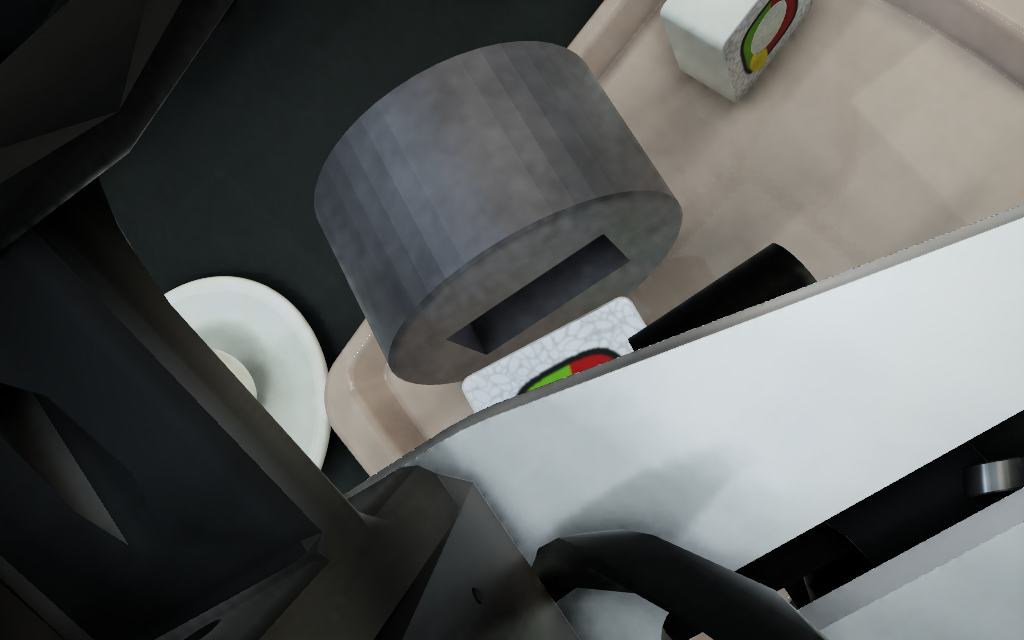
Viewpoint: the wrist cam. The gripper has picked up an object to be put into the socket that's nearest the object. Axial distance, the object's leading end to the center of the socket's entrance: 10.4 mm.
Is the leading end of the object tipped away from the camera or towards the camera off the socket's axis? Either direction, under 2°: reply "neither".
neither
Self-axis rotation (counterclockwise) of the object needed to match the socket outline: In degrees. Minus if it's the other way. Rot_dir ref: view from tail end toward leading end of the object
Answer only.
16
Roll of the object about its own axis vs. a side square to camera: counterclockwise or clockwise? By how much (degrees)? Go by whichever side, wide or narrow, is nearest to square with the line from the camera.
4° clockwise
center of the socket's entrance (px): [540, 298]
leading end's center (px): [546, 350]
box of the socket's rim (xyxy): [445, 233, 630, 354]
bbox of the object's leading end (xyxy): [458, 291, 624, 404]
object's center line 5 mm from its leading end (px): [557, 371]
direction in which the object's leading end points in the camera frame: [-0.46, -0.83, 0.32]
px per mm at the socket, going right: 4.8
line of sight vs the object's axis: 74°
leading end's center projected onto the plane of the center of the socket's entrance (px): [522, 309]
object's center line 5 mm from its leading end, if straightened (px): [557, 370]
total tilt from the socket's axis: 1°
